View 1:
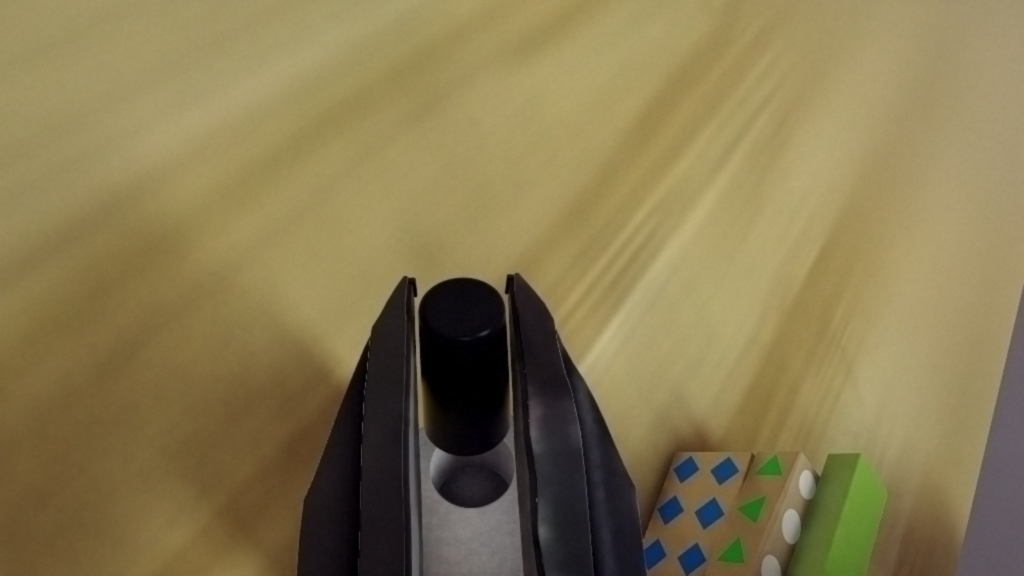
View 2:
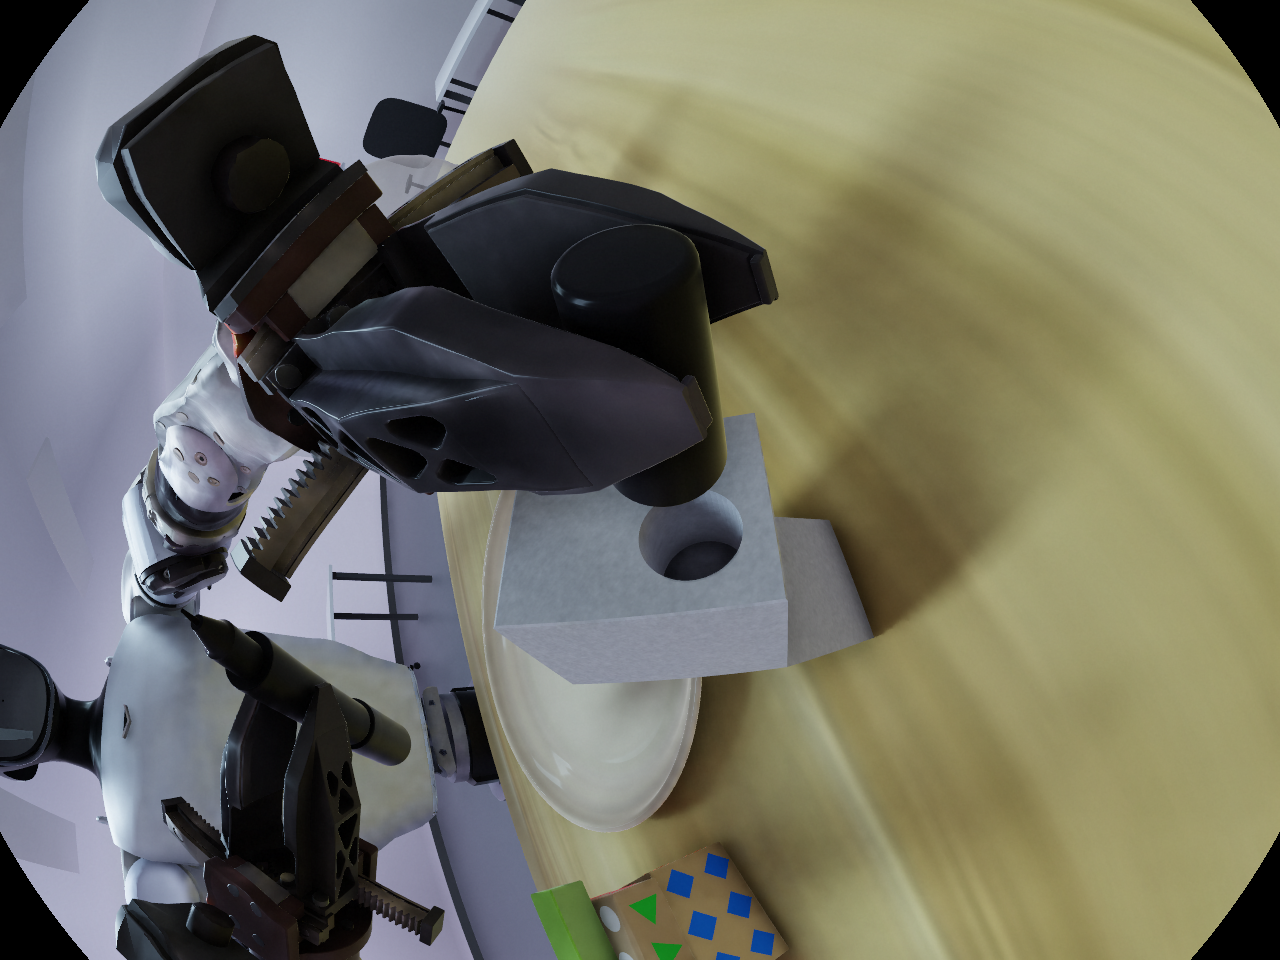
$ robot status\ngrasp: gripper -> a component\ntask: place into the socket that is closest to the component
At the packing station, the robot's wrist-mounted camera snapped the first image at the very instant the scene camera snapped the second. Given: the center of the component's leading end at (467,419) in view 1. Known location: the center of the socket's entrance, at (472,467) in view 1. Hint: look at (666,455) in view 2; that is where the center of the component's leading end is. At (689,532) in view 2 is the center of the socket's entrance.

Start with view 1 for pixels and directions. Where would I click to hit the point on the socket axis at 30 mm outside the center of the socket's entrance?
(467,391)
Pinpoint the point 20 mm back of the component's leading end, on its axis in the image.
(463,348)
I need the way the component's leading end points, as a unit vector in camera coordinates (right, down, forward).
[-0.02, 0.71, 0.70]
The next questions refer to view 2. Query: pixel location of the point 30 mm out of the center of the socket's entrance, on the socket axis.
(644,403)
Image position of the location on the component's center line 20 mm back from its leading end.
(641,342)
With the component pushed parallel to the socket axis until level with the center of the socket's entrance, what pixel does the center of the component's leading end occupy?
(692,531)
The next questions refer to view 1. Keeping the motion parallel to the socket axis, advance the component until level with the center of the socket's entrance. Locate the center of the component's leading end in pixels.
(470,466)
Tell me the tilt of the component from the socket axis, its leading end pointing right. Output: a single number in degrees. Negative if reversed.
-0.8
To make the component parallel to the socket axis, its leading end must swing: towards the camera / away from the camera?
Away
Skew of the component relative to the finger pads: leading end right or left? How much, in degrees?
1.2 deg right
